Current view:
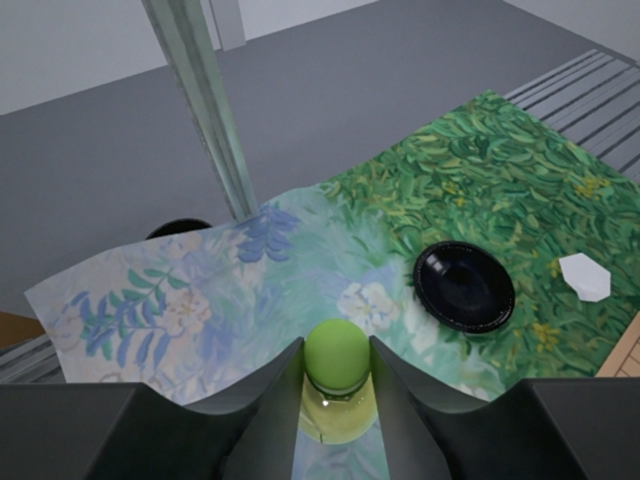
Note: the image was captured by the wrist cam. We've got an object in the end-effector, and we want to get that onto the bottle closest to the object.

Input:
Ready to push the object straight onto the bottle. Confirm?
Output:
No. Tilt the object's top 4.4° to the right, pivoting on its lower end. Move the object 4.9 mm toward the bottom of the picture. Then guide it straight on.
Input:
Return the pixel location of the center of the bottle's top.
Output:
[338, 372]
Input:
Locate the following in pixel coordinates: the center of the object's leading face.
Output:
[337, 360]
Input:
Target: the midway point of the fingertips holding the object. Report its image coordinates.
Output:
[334, 342]
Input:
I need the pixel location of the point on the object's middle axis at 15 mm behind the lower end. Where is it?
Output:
[337, 354]
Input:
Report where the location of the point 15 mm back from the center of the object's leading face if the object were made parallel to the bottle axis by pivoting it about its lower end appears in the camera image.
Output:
[339, 354]
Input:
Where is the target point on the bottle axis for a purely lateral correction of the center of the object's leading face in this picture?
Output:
[338, 371]
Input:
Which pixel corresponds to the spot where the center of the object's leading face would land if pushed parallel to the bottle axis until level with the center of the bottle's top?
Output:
[337, 361]
